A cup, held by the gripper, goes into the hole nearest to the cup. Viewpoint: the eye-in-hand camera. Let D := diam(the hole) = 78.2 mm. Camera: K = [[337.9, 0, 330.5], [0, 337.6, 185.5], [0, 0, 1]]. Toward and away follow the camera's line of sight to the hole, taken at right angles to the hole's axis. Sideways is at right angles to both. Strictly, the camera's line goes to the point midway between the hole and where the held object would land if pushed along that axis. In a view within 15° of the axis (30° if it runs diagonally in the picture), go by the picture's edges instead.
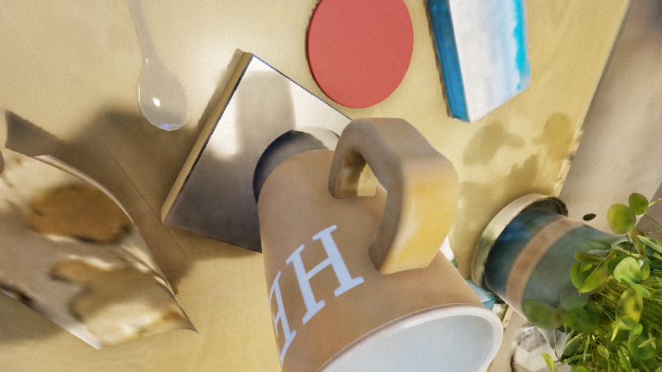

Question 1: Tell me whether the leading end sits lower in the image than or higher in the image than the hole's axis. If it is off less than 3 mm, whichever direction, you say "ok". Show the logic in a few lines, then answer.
Leading end at x=313, y=197, hole at x=307, y=179
Gap along the axis ≈ 17.9 mm
Pushed straight in, it lands at x=304, y=187
Its miss has a component of 7.6 px down in the image
Scale that way ≈ 1.39 px/mm
Offset = 7.6 / 1.39 = 5.5 mm
Final answer: Lower
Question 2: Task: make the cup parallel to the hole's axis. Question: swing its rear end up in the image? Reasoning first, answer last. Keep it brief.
Leading end at x=313, y=197
50 mm back along its center line: x=338, y=248
If it were straight, that would be at x=348, y=232
The difference has a component of 18.6 px down in the image
At about 1.79 px/mm, that's 18.6 / 1.79 = 10.4 mm
Its rear end leans asin(10.4 / 50) = 12° that way, so its leading end points up in the image
Final answer: Yes
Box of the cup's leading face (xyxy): [258, 148, 363, 238]
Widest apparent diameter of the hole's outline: 109 px
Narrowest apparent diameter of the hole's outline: 94 px
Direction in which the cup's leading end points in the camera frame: [-0.32, -0.55, 0.77]
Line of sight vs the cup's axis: 40°
